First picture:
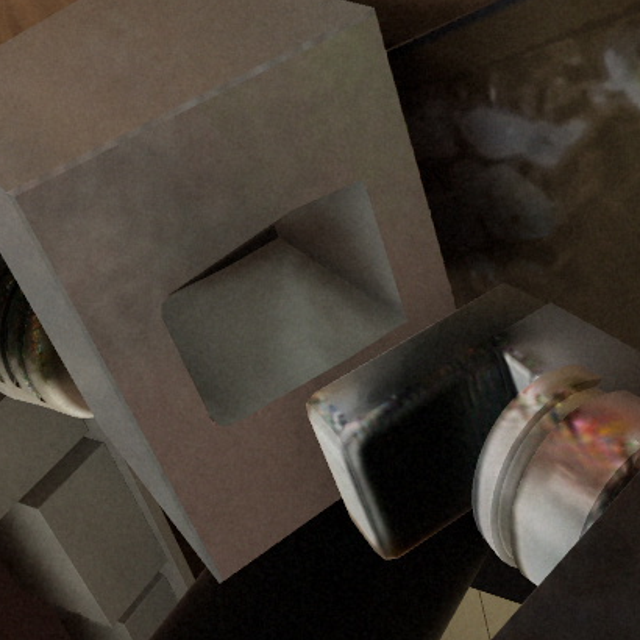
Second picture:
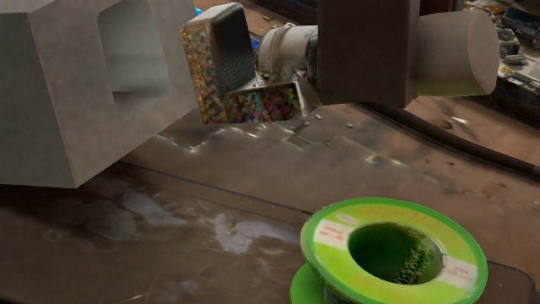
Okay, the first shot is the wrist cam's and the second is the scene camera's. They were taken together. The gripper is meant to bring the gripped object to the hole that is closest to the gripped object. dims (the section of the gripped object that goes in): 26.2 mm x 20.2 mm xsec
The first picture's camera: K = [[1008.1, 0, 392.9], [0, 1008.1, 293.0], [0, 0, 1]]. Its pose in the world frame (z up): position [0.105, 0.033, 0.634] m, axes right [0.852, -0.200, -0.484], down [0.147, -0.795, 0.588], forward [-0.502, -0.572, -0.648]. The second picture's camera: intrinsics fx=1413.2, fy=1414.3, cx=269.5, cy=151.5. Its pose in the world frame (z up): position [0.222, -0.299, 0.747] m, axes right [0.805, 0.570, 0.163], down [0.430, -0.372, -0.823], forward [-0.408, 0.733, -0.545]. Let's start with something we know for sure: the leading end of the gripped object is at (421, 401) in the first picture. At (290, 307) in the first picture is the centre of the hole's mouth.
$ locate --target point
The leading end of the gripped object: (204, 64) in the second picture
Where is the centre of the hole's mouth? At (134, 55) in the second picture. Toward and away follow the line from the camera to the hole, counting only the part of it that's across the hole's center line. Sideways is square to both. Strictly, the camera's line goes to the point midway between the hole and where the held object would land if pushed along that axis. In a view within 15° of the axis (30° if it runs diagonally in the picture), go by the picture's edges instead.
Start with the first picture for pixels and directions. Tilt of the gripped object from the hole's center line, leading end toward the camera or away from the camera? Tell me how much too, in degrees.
Away, 6 degrees
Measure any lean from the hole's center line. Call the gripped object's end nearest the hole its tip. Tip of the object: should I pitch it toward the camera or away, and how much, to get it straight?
Toward, 6°
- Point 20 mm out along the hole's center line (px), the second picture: (194, 54)
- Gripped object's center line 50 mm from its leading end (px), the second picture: (382, 47)
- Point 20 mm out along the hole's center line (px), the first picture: (378, 373)
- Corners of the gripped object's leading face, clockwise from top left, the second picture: (172, 27), (209, 6), (234, 100), (199, 125)
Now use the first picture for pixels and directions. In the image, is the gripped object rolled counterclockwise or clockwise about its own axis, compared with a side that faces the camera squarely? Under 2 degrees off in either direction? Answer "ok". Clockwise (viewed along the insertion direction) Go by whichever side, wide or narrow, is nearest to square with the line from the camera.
Clockwise
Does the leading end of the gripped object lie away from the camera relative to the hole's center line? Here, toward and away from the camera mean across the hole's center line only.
Yes
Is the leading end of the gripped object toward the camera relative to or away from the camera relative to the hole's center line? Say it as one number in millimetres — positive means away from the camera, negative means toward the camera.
3.3
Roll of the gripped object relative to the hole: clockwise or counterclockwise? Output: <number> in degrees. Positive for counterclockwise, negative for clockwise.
-2
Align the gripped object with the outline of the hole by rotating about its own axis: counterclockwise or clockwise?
Counterclockwise
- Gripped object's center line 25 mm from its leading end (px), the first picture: (569, 511)
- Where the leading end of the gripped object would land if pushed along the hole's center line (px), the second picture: (129, 65)
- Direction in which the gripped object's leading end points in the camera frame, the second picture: [-0.85, 0.05, 0.52]
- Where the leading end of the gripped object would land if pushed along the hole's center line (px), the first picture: (308, 317)
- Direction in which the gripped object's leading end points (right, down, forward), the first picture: [-0.50, -0.30, 0.81]
